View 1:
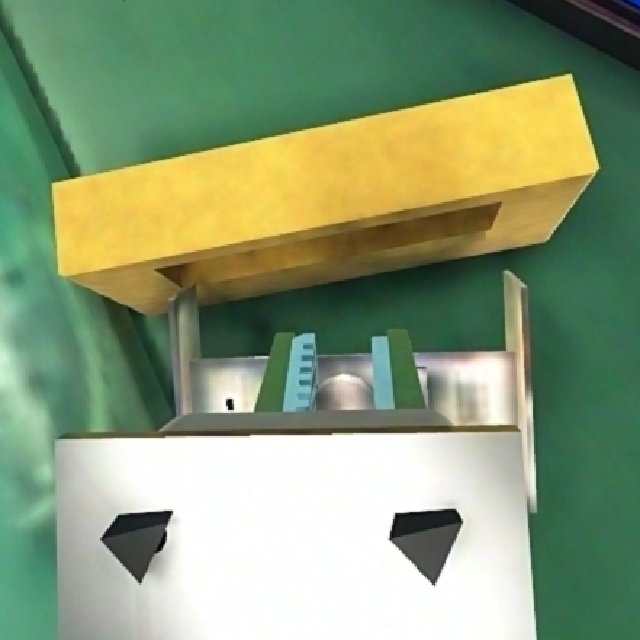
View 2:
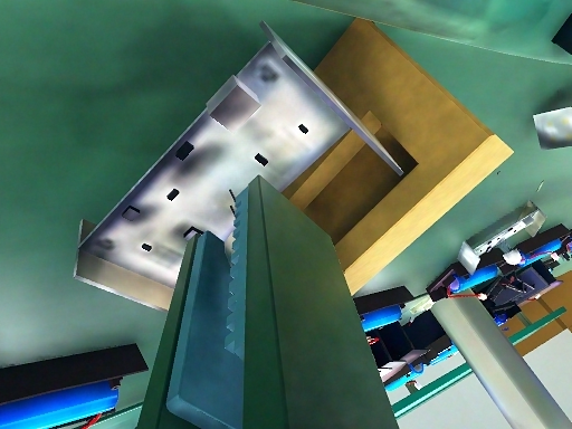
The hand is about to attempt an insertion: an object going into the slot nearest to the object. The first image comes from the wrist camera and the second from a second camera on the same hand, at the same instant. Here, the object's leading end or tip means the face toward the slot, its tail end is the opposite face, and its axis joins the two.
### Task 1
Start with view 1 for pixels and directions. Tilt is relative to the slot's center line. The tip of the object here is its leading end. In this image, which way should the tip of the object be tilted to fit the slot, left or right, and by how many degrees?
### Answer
Left, 7 degrees
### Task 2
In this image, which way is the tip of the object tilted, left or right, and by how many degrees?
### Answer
Right, 7 degrees
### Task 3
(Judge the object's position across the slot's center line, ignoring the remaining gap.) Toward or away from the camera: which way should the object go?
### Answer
Away from the camera
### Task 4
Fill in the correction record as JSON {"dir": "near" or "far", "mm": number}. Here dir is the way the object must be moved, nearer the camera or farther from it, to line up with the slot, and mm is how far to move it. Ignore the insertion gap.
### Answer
{"dir": "far", "mm": 3.1}
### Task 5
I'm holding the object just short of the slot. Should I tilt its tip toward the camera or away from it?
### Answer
Away from the camera.
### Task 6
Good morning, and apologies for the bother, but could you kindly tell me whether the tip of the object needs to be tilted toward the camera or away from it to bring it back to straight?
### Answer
Away
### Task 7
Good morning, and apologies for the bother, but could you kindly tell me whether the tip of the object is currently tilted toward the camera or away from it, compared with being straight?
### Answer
Toward
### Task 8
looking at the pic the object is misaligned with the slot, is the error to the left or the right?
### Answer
to the right
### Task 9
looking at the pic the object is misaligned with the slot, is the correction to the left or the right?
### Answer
to the left
